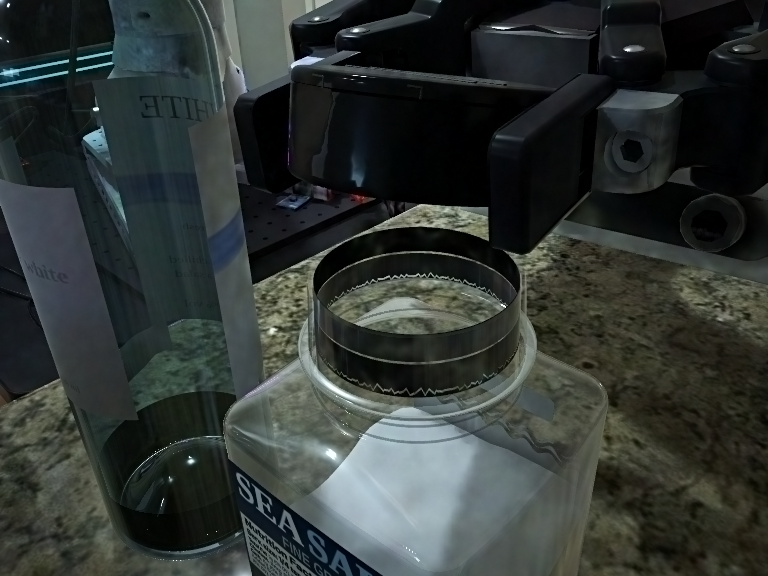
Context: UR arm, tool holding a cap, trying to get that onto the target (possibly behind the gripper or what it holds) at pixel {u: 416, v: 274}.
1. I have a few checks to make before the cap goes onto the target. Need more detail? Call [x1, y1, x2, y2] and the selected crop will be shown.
[200, 0, 630, 430]
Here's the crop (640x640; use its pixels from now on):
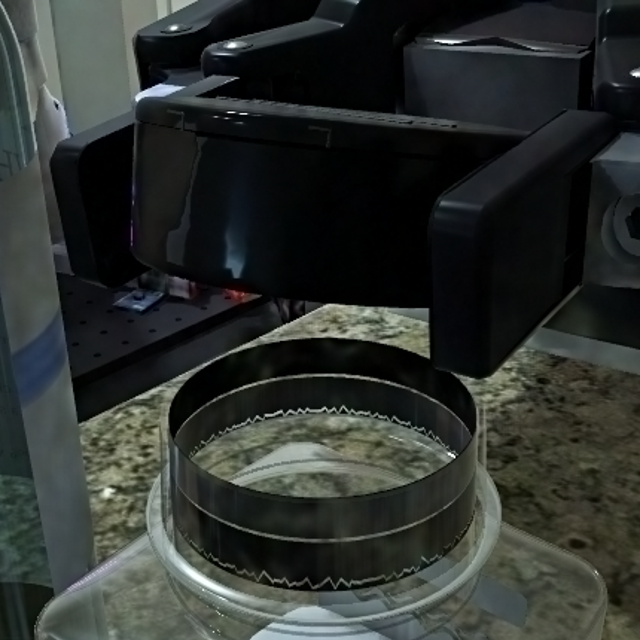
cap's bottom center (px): (324, 265)
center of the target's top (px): (321, 407)
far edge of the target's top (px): (321, 333)
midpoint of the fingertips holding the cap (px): (225, 273)
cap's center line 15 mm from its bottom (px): (336, 155)
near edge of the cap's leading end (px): (332, 304)
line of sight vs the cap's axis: 81 deg
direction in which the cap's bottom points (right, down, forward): [-0.09, 0.94, 0.32]
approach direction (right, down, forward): [0.03, 0.85, 0.53]

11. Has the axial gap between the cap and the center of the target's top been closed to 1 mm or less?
no
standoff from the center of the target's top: 21.9 mm
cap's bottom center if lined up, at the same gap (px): (320, 272)
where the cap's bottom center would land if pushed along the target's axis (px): (325, 399)

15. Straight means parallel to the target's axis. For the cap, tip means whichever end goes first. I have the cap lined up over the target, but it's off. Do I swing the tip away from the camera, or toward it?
Away from the camera.

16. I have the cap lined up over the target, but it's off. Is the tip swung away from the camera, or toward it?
Toward the camera.

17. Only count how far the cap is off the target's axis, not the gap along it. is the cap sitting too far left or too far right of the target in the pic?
too far right

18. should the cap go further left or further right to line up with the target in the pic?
further left

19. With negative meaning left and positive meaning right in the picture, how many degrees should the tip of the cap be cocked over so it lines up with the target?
6°

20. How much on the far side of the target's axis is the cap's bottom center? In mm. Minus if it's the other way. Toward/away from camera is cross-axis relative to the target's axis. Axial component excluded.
2.4

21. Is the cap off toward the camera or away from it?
away
